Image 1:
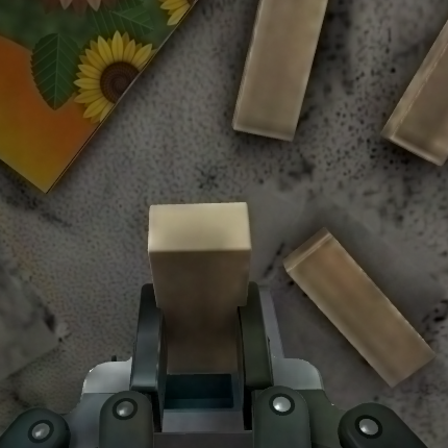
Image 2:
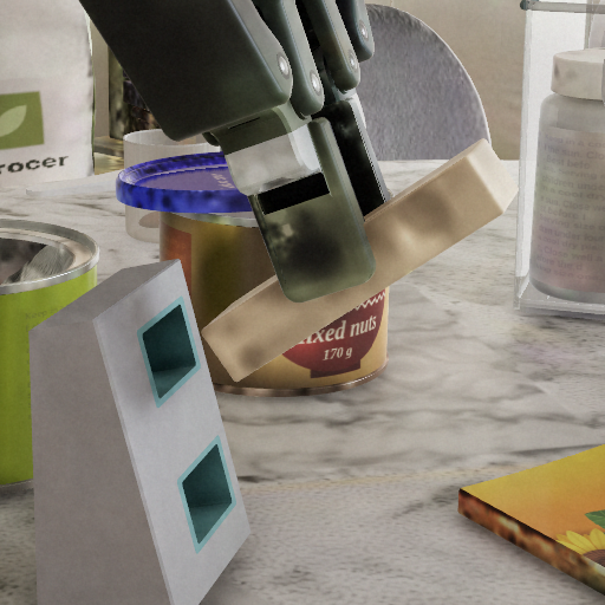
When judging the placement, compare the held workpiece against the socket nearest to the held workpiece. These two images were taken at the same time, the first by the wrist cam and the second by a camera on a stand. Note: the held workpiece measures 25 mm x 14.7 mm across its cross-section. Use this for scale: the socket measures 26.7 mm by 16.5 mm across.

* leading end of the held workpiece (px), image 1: (203, 354)
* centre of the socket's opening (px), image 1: (195, 390)
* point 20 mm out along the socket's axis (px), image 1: (194, 349)
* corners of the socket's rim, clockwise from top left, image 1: (160, 374), (231, 373), (234, 408), (158, 409)
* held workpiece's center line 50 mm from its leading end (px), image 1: (200, 279)
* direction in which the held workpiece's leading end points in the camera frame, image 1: [0.05, 0.62, 0.78]
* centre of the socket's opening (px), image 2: (170, 350)
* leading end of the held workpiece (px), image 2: (233, 342)
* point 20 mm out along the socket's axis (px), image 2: (245, 337)
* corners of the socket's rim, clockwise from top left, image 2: (141, 334), (180, 303), (196, 364), (159, 399)
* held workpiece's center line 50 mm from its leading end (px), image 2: (401, 233)
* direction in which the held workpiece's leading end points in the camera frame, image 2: [-0.78, 0.50, 0.37]
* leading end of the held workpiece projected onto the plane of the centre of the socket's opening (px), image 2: (165, 353)
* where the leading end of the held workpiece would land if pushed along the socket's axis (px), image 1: (204, 390)

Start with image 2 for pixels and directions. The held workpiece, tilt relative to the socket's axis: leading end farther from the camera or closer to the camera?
farther

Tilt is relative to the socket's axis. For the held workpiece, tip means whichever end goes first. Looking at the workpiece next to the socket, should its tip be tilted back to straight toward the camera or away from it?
Its tip should be tilted back toward the camera.

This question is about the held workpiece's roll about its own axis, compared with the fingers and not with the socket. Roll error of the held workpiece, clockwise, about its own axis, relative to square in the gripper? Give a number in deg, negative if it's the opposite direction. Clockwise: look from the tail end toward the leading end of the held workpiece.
0

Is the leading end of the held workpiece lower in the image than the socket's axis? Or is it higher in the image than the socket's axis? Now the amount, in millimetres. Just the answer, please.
lower, 0.6 mm

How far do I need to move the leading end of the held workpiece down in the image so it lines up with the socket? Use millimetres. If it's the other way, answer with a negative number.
-0.6

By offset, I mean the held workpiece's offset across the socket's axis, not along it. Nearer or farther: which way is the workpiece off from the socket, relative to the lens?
Nearer

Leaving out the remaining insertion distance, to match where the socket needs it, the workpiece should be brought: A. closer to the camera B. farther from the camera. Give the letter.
B

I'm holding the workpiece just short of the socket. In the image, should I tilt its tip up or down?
Up

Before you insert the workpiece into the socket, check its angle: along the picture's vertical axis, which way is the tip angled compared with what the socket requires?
Down
